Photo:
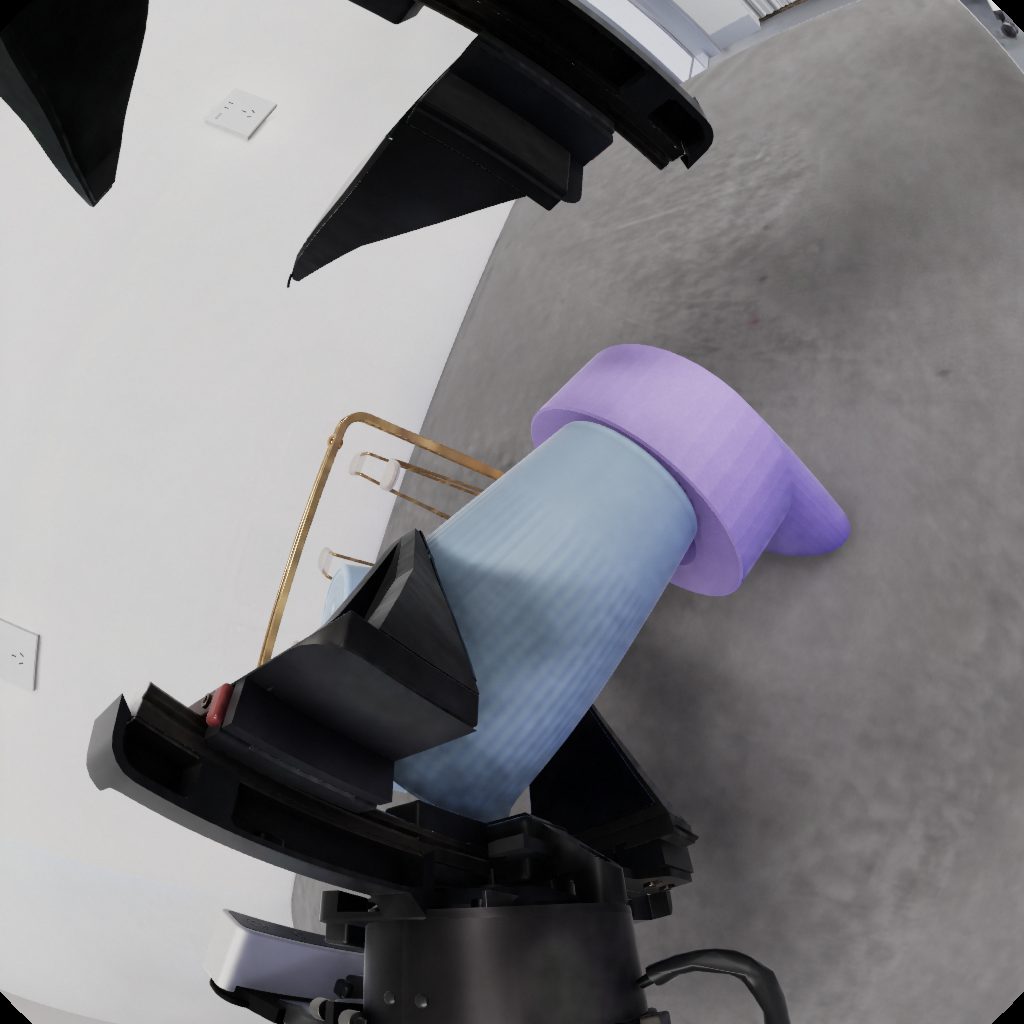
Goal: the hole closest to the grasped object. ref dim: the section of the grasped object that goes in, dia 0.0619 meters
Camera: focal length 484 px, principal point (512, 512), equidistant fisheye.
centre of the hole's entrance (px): (628, 510)
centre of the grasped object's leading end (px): (628, 482)
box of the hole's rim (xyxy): [566, 449, 696, 564]
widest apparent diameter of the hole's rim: 164 px
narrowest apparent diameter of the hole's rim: 58 px
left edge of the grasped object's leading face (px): (563, 429)
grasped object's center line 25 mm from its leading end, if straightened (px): (581, 536)
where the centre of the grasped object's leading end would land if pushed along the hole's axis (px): (630, 479)
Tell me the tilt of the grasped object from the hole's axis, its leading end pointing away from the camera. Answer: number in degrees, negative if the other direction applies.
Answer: -1
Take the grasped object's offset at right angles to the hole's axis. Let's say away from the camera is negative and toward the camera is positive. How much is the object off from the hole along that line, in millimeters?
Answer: +23.4 mm
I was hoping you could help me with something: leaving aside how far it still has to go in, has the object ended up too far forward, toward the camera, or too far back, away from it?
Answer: forward
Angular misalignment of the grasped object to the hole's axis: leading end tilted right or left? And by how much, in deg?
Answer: 1° left
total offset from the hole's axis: 2.43 cm
